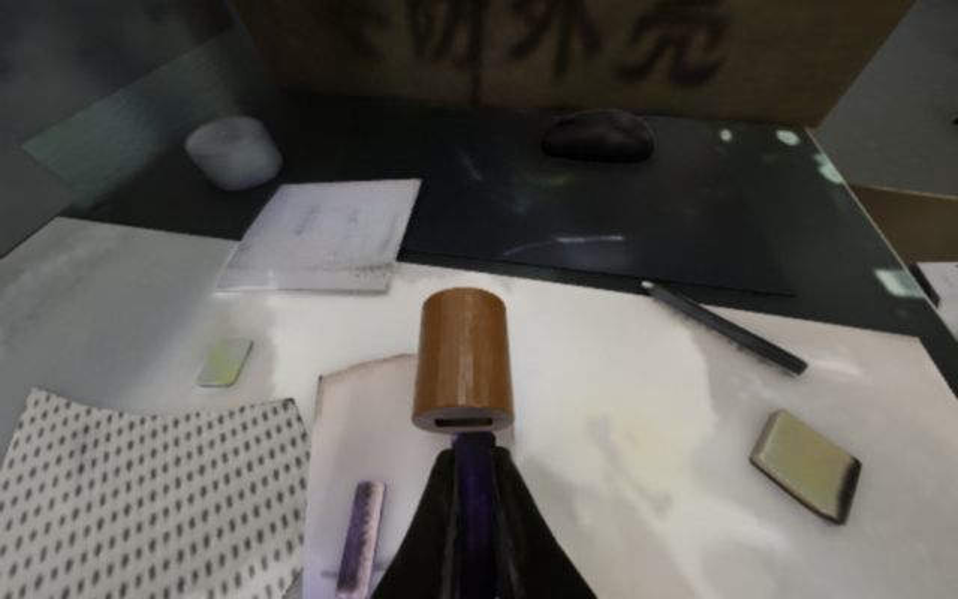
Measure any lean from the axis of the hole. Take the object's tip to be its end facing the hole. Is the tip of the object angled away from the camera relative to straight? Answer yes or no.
no
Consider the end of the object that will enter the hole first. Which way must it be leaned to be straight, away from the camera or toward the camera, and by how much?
Away from the camera, 16°
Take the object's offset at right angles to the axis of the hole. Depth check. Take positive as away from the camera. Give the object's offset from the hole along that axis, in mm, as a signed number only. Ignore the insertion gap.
-4
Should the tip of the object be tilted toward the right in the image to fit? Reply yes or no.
yes
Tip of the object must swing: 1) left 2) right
2
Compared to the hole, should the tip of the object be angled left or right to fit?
Right.
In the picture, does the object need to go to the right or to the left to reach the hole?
It needs to go to the left.
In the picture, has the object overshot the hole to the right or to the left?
It has overshot to the right.
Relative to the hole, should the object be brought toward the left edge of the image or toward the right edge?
It should be brought toward the left edge.
